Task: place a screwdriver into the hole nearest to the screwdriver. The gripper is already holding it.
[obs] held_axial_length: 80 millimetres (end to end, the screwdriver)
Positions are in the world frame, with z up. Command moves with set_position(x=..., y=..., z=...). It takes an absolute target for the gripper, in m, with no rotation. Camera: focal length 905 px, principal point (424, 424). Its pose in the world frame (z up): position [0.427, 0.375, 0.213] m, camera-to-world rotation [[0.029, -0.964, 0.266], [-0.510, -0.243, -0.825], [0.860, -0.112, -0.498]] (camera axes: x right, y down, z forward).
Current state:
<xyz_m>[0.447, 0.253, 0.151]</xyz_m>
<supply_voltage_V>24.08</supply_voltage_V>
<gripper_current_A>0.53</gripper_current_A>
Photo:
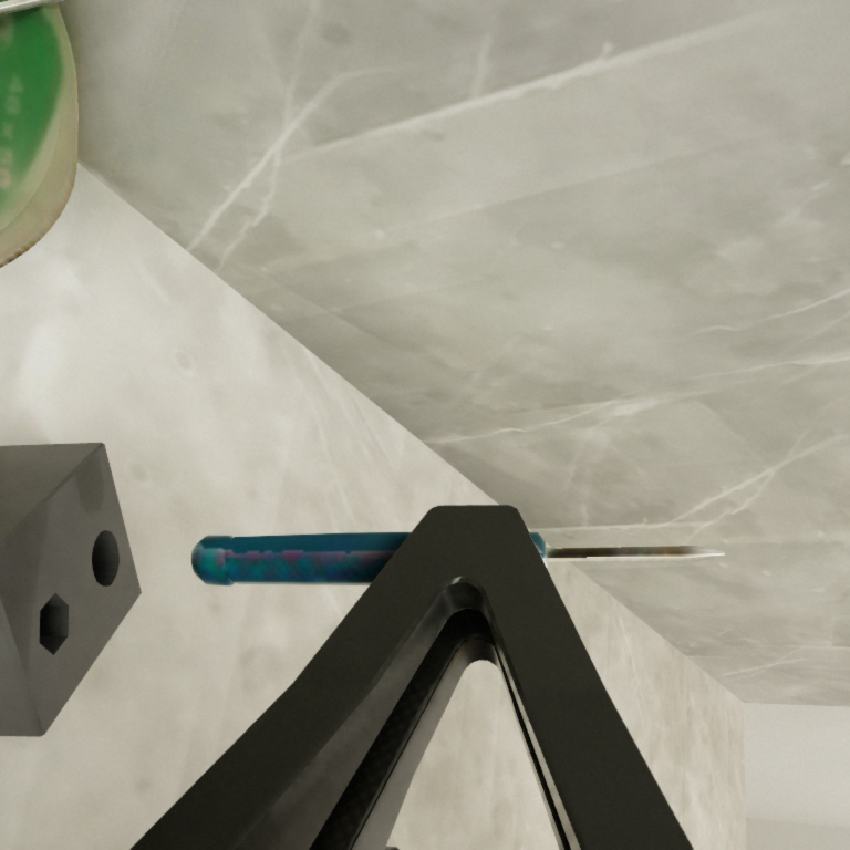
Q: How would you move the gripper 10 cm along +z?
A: set_position(x=0.447, y=0.253, z=0.251)

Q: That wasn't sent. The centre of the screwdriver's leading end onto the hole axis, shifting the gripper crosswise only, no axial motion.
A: set_position(x=0.447, y=0.253, z=0.151)
